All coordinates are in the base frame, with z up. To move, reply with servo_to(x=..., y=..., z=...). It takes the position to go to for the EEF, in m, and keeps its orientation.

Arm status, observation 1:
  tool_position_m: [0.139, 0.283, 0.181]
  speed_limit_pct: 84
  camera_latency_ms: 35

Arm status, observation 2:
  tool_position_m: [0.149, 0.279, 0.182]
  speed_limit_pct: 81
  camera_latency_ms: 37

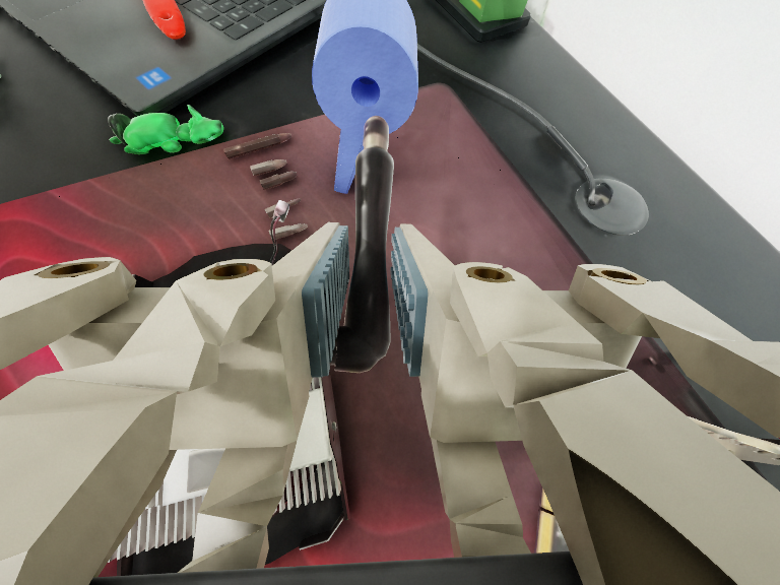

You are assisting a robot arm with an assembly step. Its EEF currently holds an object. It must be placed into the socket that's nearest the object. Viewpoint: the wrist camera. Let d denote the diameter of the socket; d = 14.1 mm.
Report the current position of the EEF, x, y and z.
[0.149, 0.279, 0.182]
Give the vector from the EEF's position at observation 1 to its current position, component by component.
[0.010, -0.004, 0.001]
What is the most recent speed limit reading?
81%
